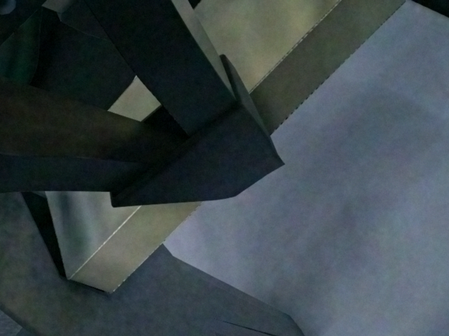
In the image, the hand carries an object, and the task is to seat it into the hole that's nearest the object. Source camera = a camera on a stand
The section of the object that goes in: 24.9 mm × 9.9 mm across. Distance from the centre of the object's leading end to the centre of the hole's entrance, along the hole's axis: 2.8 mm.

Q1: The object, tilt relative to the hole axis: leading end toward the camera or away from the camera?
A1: away

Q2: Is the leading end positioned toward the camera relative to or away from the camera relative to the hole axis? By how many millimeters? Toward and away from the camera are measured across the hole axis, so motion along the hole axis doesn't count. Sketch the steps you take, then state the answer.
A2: Leading end at [75, 239], hole at [60, 238]
Gap along the axis ≈ 2.8 mm
Pushed straight in, it lands at [66, 250]
Its miss has a component of 5.1 px toward the camera
Scale that way ≈ 2.06 px/mm
Offset = 5.1 / 2.06 = 2.5 mm
Answer: 2.5 mm toward

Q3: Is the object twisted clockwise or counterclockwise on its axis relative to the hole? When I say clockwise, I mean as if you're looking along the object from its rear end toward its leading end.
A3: clockwise

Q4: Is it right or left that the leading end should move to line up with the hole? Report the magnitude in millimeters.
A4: 2.2 mm left

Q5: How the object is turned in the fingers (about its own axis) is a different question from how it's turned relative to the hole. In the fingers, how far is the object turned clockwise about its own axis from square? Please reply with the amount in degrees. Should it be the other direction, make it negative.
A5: 2
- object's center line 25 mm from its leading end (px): [157, 151]
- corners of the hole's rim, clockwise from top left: [18, 186], [61, 204], [105, 292], [60, 275]
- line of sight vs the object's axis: 58 degrees
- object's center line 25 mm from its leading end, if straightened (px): [159, 141]
